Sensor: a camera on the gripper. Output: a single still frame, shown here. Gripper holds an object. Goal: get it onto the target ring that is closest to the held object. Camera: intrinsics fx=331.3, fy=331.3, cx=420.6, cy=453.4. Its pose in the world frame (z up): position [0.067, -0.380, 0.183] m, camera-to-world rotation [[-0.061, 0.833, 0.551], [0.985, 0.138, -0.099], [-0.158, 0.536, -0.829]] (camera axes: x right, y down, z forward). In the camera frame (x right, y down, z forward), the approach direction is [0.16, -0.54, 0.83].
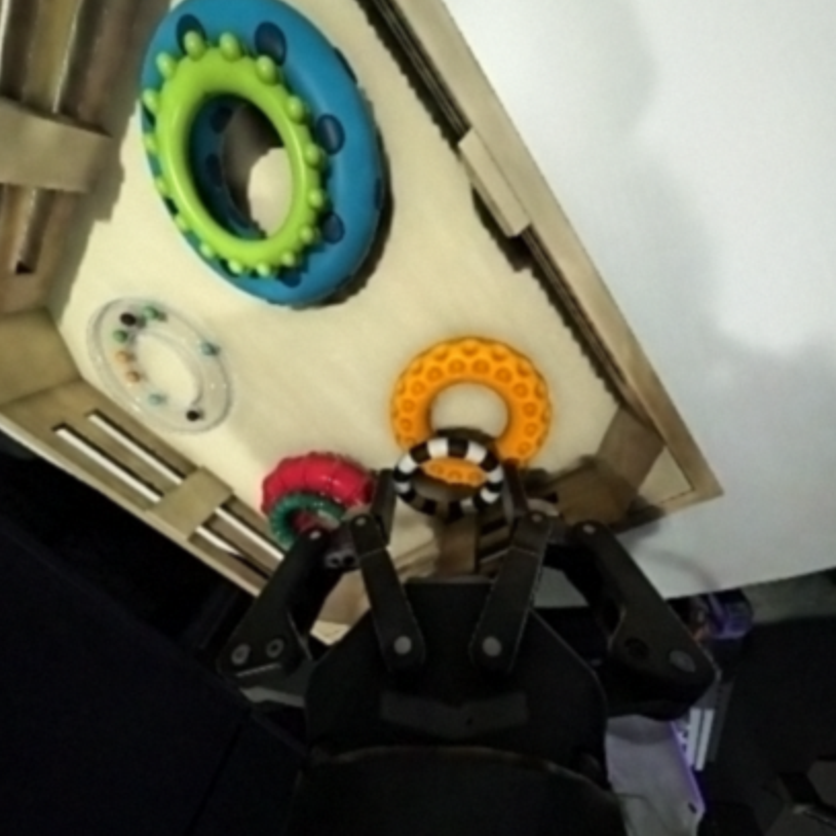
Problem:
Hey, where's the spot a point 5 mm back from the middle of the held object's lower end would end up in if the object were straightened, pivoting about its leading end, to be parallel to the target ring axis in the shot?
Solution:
(446,480)

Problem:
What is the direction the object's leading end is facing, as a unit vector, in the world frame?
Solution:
[-0.19, -0.13, -0.97]

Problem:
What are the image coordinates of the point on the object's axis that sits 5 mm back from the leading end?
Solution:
(447,481)

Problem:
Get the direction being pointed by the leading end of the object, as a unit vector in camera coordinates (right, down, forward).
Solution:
[0.04, -0.70, 0.72]

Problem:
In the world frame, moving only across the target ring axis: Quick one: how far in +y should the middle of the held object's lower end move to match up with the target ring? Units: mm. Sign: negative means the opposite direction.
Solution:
6.7

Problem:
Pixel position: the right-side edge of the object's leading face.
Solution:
(499,476)

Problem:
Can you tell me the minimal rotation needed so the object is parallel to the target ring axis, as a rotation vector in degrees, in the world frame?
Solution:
[7, -11, 0]

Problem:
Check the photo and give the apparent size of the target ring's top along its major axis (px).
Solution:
146

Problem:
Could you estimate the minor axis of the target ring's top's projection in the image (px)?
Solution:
129

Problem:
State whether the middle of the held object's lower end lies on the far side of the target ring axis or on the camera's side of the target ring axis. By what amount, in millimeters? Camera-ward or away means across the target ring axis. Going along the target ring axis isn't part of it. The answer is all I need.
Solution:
26.3 mm to the far side

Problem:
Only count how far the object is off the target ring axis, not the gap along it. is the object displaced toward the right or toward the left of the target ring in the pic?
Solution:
toward the left

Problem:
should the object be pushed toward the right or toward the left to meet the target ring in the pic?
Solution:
toward the right

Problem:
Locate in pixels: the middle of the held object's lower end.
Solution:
(447,474)

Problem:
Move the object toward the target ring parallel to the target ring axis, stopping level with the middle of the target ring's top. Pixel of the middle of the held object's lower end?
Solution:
(448,466)

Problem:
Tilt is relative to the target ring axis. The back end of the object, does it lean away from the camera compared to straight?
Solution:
Yes

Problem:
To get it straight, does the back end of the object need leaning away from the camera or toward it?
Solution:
Toward the camera

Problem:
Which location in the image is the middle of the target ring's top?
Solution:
(466,428)

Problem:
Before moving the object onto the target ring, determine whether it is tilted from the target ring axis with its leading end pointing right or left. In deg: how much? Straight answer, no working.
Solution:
7° left

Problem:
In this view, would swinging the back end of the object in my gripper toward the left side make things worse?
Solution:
No
